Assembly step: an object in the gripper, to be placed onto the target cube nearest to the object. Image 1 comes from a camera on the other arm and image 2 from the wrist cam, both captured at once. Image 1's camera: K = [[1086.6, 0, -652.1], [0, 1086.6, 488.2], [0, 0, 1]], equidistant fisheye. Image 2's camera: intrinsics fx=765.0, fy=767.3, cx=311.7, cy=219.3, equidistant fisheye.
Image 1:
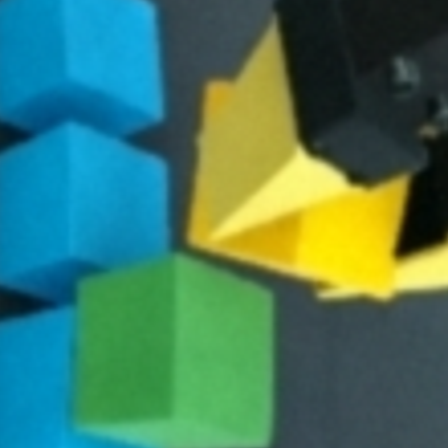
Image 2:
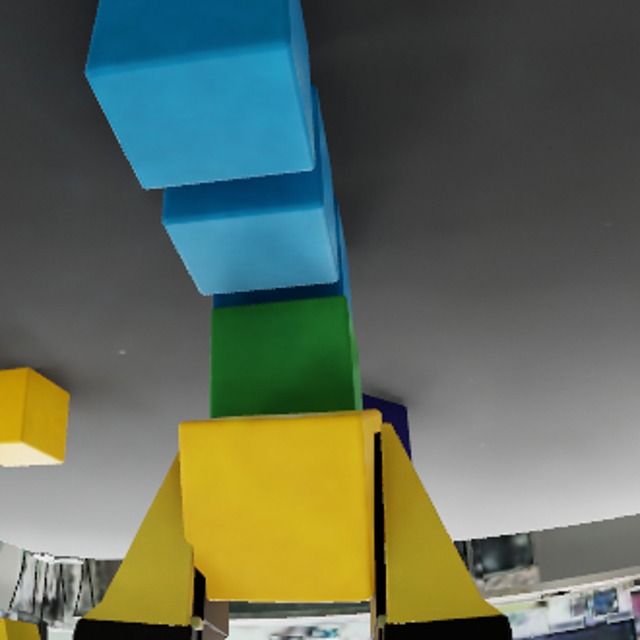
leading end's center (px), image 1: (248, 179)
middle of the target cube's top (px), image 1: (122, 206)
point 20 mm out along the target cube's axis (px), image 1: (187, 184)
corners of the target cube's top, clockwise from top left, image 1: (70, 117), (168, 160), (170, 293), (71, 257)
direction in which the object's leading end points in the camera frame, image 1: [0.02, -0.32, 0.95]
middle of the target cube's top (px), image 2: (256, 255)
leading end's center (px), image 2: (287, 415)
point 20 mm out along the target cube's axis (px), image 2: (257, 350)
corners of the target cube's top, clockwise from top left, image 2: (159, 222), (324, 204), (340, 284), (199, 297)
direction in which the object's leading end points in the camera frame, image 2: [-0.06, -0.97, 0.23]
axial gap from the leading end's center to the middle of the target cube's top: 32.7 mm
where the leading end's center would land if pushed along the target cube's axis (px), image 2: (281, 254)
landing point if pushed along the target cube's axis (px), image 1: (138, 215)

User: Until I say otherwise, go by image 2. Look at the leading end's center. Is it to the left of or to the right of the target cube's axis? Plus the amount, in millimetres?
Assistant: right, 5.0 mm

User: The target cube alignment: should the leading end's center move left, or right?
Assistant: left

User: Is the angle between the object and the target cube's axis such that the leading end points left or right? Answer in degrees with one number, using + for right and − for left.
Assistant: -1

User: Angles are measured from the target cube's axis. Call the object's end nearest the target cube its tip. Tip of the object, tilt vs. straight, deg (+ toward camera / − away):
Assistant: 19°

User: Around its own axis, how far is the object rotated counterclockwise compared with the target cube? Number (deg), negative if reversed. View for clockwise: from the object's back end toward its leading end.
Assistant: +5

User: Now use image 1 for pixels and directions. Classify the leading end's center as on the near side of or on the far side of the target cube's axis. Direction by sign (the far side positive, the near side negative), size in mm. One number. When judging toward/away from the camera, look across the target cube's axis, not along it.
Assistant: +4.2

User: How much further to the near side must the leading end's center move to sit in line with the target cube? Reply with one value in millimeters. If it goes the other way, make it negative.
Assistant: +4.2
